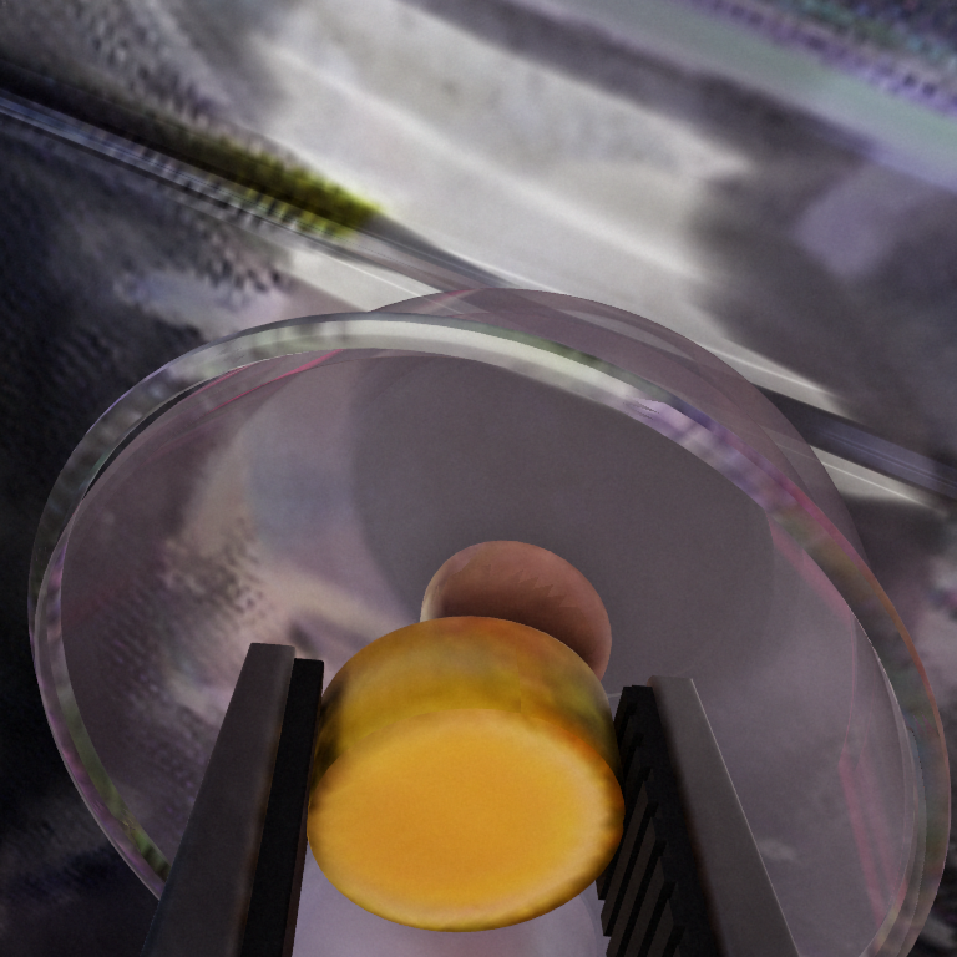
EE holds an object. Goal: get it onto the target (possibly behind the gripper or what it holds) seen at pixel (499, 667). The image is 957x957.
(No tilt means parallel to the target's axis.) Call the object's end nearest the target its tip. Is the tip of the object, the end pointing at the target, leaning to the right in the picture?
No
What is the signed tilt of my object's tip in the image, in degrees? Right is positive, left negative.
-17.5°
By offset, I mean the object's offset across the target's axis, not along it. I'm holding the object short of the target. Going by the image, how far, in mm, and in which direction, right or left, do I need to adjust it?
1 mm, right
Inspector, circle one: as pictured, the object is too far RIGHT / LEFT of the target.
Left
